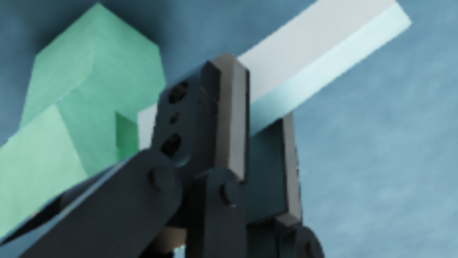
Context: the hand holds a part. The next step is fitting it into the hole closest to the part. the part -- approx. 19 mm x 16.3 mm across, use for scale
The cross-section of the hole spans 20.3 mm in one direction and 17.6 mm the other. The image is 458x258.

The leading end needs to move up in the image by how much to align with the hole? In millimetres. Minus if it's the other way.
+3.3
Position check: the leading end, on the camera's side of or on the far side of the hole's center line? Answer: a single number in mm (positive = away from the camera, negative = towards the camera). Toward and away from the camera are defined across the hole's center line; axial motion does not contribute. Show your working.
Leading end at (159, 150), hole at (139, 150)
Gap along the axis ≈ 4.2 mm
Pushed straight in, it lands at (148, 157)
Its miss has a component of 3.6 px away from the camera
Scale that way ≈ 1.89 px/mm
Offset = 3.6 / 1.89 = 1.9 mm
Final answer: +1.9
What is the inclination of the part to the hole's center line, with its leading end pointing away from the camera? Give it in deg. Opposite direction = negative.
-2
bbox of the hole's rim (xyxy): [114, 110, 164, 191]
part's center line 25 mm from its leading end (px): (226, 102)
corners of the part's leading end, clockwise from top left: (137, 113), (176, 139), (181, 188), (139, 162)
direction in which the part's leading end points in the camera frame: [-0.77, 0.57, 0.29]
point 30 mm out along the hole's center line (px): (219, 92)
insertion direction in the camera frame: [-0.77, 0.56, 0.32]
